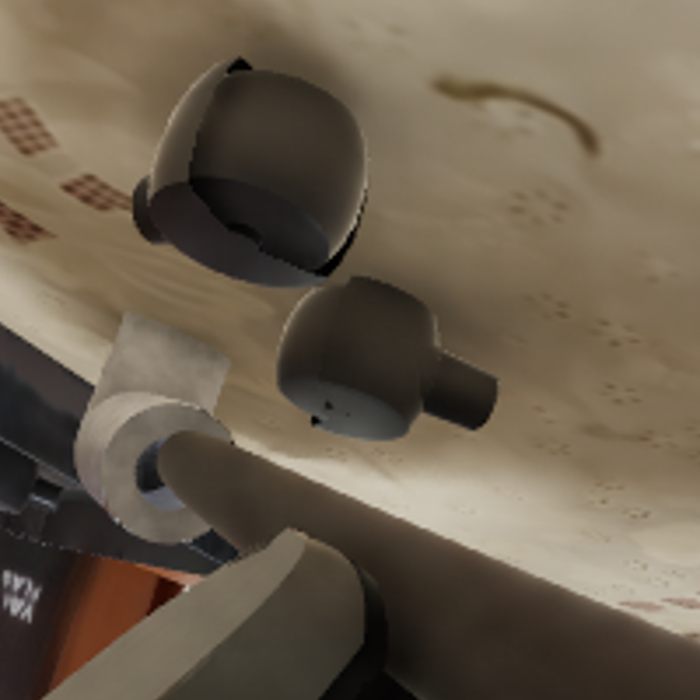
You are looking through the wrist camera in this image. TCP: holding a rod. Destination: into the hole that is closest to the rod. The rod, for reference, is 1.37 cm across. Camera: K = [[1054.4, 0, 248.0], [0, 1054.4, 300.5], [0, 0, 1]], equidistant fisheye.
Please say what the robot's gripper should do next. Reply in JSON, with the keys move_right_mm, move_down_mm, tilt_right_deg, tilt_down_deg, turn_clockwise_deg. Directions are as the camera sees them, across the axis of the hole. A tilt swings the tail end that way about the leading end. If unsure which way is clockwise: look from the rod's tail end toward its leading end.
{"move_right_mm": 3.4, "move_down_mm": 6.3, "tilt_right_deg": 3, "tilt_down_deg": 0, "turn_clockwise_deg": 0}
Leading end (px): (187,461)
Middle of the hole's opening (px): (171,473)
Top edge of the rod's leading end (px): (187,429)
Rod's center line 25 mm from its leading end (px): (215,479)
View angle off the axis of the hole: 15 degrees
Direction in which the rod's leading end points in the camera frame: [-0.24, 0.03, 0.97]
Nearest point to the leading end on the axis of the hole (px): (204,492)
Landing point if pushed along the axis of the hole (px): (156,446)
